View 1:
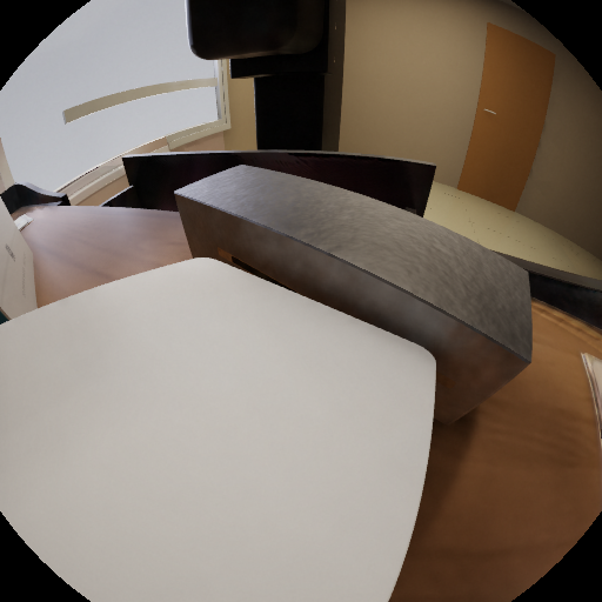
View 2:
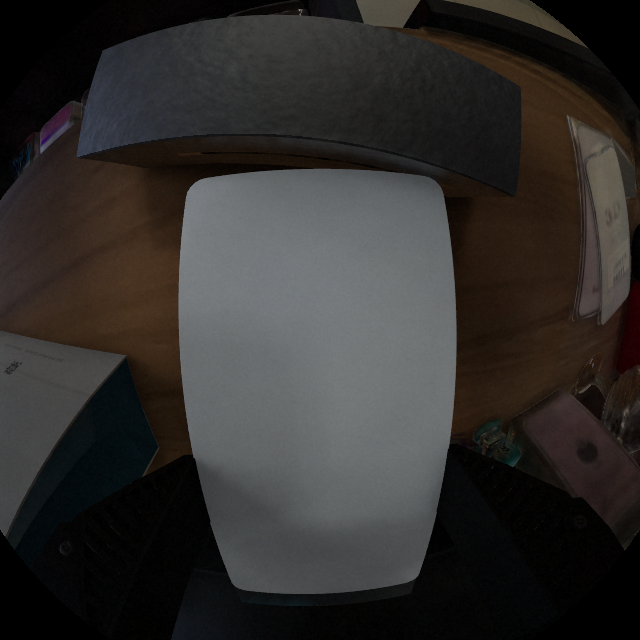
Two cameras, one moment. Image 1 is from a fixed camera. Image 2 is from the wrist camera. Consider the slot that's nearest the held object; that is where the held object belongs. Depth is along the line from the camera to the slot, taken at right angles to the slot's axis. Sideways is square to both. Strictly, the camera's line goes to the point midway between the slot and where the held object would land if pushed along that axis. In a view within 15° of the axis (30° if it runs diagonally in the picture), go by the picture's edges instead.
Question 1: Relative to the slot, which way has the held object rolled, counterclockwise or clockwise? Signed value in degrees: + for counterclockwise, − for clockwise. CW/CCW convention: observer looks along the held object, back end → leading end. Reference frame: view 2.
2
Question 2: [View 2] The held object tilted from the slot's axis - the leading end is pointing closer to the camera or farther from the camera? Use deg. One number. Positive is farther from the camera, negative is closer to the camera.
23
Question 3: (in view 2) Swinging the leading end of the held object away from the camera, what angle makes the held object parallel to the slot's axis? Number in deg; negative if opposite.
-23
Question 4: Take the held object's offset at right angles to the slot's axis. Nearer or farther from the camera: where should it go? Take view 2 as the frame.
farther
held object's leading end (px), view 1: (301, 299)
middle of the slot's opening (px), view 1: (313, 305)
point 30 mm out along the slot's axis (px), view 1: (247, 370)
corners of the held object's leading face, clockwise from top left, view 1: (211, 257), (427, 347), (422, 356), (211, 264)
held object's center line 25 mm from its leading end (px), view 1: (247, 334)
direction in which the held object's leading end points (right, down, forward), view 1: [0.46, -0.30, 0.83]
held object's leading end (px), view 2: (315, 170)
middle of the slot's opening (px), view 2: (318, 158)
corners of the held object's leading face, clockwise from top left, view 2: (196, 178), (432, 176), (429, 180), (199, 183)
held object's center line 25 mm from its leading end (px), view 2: (317, 247)
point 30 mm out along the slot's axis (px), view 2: (307, 244)
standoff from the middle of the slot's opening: 0.6 cm
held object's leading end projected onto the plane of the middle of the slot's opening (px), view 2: (318, 153)
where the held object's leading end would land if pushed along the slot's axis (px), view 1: (313, 288)
